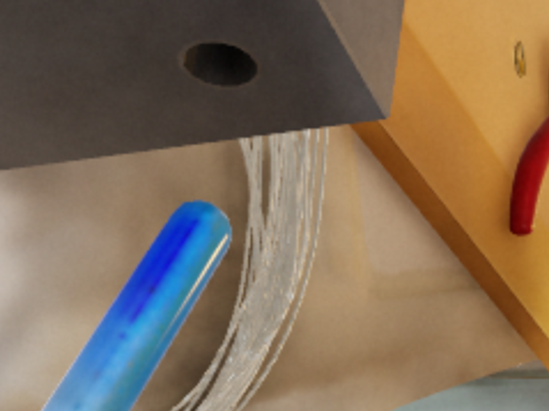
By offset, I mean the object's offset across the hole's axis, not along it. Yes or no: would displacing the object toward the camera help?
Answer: No
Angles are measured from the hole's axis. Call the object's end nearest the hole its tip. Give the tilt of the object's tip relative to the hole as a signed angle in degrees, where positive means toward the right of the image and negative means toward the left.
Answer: +17.6°
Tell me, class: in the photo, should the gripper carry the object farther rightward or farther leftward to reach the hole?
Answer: It should carry it farther leftward.
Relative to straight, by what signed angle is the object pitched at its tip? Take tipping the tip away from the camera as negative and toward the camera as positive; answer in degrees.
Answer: -16.3°
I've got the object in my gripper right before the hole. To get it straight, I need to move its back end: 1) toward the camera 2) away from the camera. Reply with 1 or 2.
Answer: 2
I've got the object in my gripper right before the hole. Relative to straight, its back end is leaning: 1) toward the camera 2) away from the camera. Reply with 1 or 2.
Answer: 1
